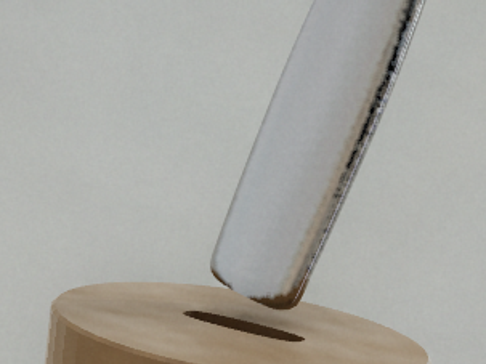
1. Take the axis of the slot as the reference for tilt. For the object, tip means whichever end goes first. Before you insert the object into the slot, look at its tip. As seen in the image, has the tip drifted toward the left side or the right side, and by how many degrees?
The left side, 13.3 degrees
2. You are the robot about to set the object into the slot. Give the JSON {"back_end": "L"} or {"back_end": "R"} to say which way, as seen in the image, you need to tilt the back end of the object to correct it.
{"back_end": "L"}
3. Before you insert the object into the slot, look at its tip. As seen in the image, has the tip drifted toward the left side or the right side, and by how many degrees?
The left side, 13.3 degrees
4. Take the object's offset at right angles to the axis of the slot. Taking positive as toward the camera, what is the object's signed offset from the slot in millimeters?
-9.6 mm
